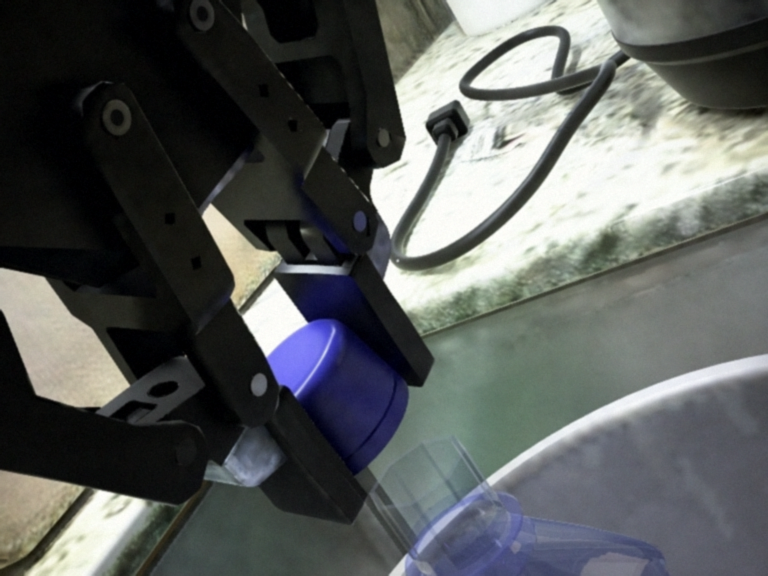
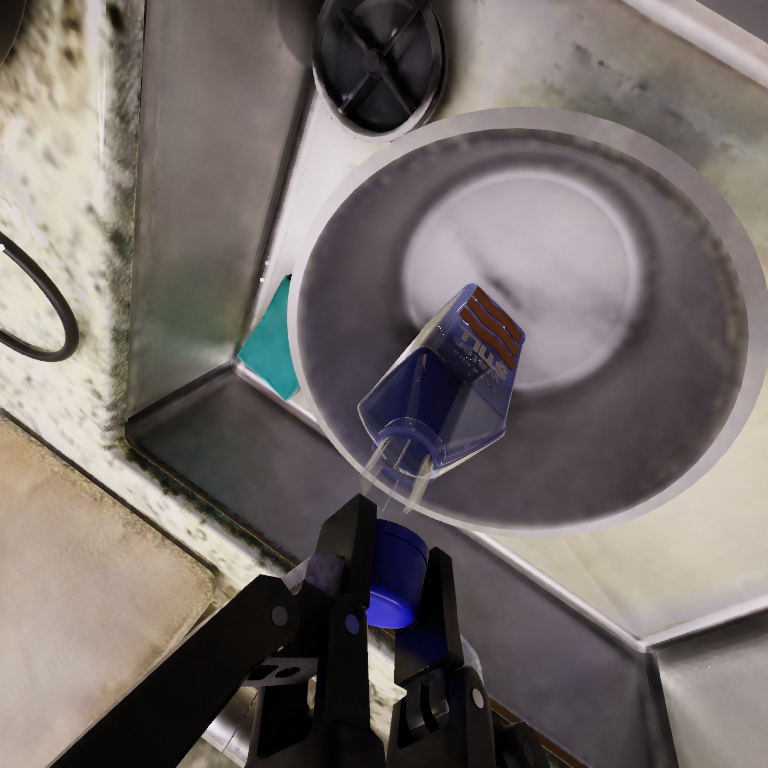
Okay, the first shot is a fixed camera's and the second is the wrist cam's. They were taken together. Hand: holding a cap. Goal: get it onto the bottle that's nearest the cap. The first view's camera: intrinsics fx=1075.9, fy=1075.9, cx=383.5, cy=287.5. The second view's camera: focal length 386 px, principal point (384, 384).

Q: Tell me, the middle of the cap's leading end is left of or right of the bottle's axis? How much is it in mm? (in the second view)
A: right, 7.9 mm
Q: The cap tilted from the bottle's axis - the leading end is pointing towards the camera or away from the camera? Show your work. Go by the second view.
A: Leading end at (385, 543)
20 mm back along its center line: (369, 601)
If it were straight, that would be at (361, 594)
The difference has a component of 4.2 px away from the camera
At about 1.63 px/mm, that's 4.2 / 1.63 = 2.6 mm
Its rear end leans asin(2.6 / 20) = 7° that way, so its leading end points towards the camera
So: towards
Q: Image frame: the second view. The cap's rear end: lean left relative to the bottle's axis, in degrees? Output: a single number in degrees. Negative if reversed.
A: -10
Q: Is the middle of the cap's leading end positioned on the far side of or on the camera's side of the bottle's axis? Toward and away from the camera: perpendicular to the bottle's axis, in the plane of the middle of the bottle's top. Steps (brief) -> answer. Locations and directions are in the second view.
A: The second view: leading end at (385, 543), bottle at (388, 490)
The first view: leading end at (354, 430), bottle at (416, 471)
Let g be the gap along the axis, d the offset away from the second view's camera, and s the offset to the right in the second view
s ≈ 7.9 mm
In the second view it looks 16.6 mm out along the axis: 0.75 g + 0.66 d - 0.02 s = 16.6
In the first view it looks -6.3 mm across the axis (right is positive): -0.87 d - 0.49 s = -6.3
Solving: g = 19.9 mm, d = 2.8 mm
So: far side
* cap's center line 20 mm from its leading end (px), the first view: (292, 374)
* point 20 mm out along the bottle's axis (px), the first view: (371, 405)
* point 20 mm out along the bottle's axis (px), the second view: (367, 528)
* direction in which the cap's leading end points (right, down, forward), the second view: [0.25, -0.62, 0.74]
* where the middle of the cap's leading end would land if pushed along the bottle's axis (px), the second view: (403, 504)
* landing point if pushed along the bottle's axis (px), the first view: (400, 496)
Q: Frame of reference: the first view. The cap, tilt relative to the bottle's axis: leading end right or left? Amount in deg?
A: right, 11°
